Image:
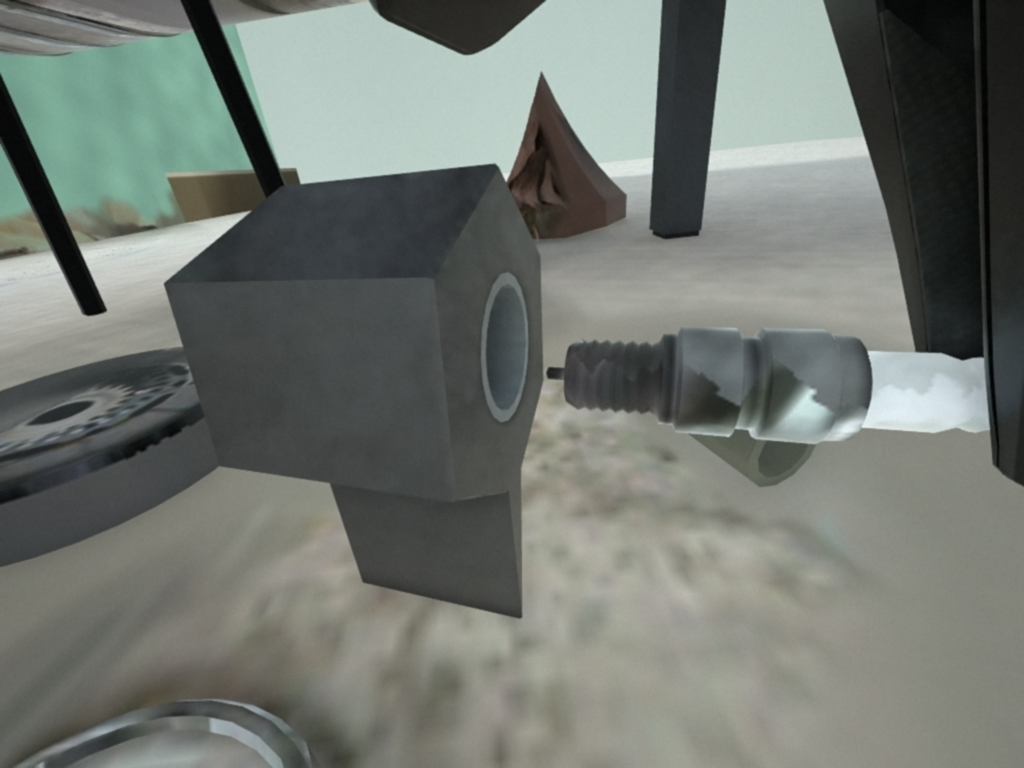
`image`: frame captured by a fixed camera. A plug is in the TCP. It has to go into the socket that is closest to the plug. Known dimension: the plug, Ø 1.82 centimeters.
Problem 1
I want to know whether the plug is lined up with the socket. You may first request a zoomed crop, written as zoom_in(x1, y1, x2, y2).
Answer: zoom_in(400, 0, 980, 580)
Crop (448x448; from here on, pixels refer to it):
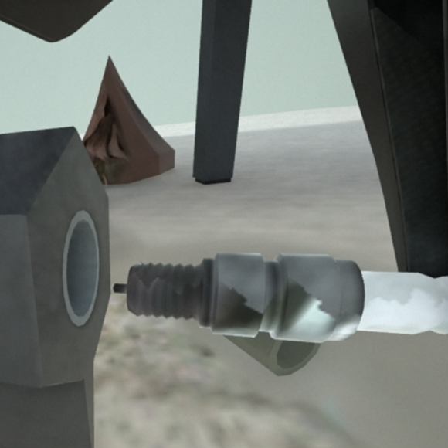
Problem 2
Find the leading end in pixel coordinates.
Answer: (112, 288)
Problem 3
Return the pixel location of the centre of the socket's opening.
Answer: (83, 269)
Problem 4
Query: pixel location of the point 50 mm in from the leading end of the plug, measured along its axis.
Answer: (352, 300)
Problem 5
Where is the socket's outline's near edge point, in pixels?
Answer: (66, 266)
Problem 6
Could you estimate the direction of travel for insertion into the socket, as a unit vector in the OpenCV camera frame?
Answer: [-0.95, -0.06, 0.30]
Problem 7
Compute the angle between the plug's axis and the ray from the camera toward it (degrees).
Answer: 77°
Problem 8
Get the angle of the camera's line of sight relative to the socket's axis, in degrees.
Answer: 72°
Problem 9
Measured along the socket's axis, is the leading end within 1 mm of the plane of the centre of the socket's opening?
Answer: no
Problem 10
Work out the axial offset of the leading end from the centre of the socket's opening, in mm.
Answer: 5.1 mm
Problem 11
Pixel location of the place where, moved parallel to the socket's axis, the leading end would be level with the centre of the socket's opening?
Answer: (93, 287)
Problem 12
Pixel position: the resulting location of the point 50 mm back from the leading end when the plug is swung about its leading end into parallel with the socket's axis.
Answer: (352, 299)
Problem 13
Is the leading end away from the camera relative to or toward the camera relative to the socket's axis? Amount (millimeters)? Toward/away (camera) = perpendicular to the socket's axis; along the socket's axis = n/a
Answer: away, 8.2 mm
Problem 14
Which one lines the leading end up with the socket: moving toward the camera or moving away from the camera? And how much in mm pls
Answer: toward, 8.2 mm
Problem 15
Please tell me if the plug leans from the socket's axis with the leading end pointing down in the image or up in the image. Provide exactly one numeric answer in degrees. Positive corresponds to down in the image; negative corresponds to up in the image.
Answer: 0
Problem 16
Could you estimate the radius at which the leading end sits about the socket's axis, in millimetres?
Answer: 9.2 mm
